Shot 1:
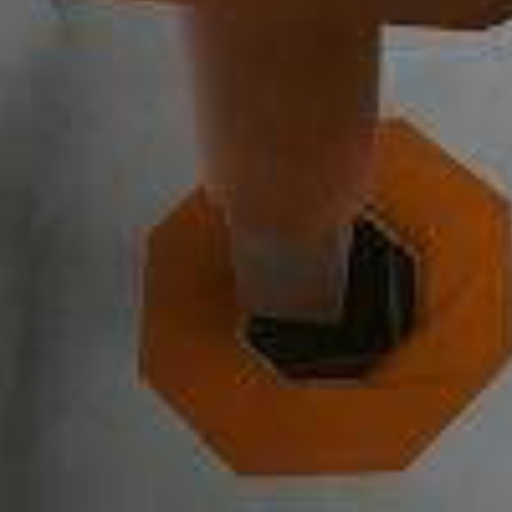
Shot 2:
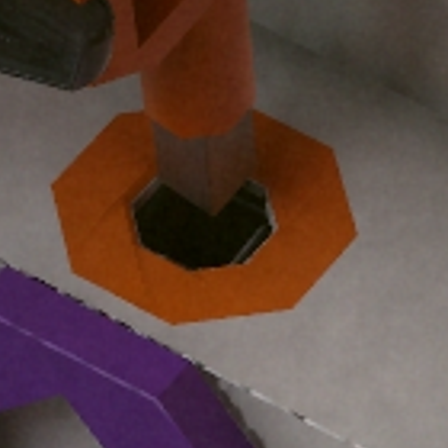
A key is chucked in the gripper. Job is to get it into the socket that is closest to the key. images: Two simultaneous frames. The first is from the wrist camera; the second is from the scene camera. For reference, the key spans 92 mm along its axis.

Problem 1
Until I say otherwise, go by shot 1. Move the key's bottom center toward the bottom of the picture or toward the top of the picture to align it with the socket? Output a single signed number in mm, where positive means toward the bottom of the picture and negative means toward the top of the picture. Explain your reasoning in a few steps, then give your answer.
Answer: Bottom at (297, 289), socket at (324, 293)
Gap along the axis ≈ 2.4 mm
Pushed straight in, it lands at (305, 298)
Its miss has a component of 3.8 px toward the bottom of the picture
Scale that way ≈ 10.98 px/mm
Offset = 3.8 / 10.98 = 0.3 mm
So: -0.3
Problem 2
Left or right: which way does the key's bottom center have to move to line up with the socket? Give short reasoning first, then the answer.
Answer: Bottom at (297, 289), socket at (324, 293)
Gap along the axis ≈ 2.4 mm
Pushed straight in, it lands at (305, 298)
Its miss has a component of 18.7 px left
Scale that way ≈ 11.71 px/mm
Offset = 18.7 / 11.71 = 1.6 mm
So: right
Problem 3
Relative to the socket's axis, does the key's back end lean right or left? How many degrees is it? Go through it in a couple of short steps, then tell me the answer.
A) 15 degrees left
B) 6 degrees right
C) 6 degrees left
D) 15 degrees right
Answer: Bottom at (297, 289)
30 mm back along its center line: (287, 108)
If it were straight, that would be at (168, 142)
The difference has a component of 112.2 px right
At about 14.37 px/mm, that's 112.2 / 14.37 = 7.8 mm
Its back end leans asin(7.8 / 30) = 15° that way, so its bottom points left
So: D
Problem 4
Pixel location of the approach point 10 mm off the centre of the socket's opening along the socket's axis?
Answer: (289, 252)
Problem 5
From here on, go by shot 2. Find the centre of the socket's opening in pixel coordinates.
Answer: (203, 210)
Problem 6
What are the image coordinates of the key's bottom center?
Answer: (209, 184)
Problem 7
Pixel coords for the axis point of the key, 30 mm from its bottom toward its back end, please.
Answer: (194, 51)
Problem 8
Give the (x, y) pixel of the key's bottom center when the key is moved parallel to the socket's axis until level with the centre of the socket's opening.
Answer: (209, 200)
